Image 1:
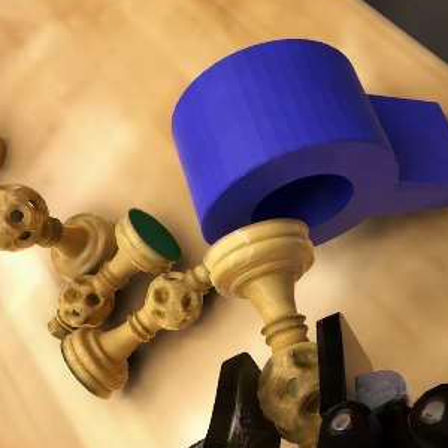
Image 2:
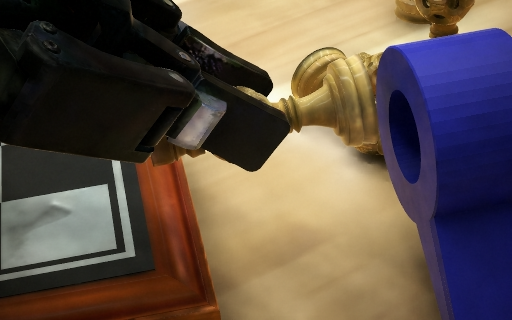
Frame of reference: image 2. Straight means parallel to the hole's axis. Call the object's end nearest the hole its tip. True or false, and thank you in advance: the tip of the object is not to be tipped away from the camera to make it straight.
False

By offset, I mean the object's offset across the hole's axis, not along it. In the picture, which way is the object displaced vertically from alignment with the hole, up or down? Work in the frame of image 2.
Up

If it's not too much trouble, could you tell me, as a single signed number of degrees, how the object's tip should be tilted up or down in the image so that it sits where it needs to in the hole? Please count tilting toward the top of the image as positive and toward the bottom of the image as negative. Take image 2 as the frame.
-2°

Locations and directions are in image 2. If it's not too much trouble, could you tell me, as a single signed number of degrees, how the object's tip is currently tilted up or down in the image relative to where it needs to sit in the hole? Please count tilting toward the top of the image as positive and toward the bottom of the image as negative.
+2°

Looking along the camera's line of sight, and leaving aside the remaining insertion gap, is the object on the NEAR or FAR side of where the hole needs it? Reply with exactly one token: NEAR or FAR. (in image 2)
FAR

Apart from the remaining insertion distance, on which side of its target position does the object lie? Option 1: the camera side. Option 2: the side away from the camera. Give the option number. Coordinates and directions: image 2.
2
